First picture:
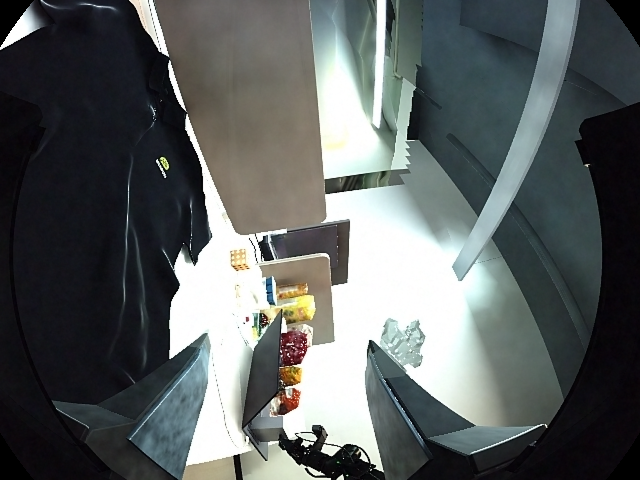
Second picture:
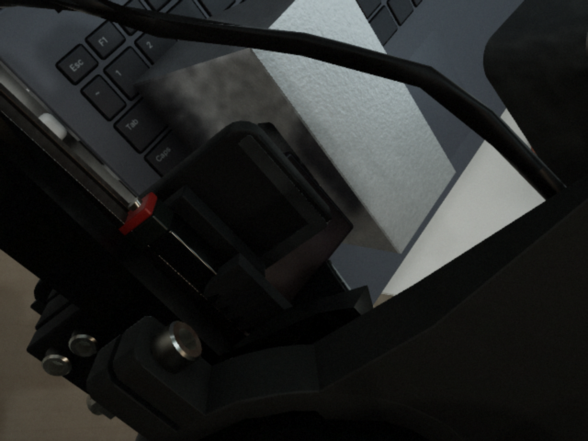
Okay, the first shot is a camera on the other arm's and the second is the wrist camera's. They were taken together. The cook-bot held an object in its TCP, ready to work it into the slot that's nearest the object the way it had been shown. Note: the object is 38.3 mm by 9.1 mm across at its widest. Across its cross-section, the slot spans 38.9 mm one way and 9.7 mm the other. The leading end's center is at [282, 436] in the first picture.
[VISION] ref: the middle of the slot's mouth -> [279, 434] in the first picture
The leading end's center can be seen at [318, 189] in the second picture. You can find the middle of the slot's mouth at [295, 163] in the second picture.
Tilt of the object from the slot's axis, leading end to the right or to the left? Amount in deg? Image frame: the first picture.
4° right
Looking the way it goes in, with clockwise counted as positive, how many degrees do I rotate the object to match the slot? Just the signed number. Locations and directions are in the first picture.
+6
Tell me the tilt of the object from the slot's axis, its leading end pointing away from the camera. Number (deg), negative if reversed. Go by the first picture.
-1
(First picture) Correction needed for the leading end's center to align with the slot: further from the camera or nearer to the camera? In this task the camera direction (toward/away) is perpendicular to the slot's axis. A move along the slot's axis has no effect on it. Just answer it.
Nearer
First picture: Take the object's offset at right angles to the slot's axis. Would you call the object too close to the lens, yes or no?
No
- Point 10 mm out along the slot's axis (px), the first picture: [279, 437]
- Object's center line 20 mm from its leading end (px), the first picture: [282, 442]
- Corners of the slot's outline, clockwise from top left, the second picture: [255, 123], [271, 121], [332, 202], [316, 200]
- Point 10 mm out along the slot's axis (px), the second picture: [279, 183]
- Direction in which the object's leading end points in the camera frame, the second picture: [0.62, -0.73, 0.29]
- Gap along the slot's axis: 3.1 mm
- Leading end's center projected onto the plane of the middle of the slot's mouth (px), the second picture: [323, 182]
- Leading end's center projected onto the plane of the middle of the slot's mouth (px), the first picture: [282, 436]
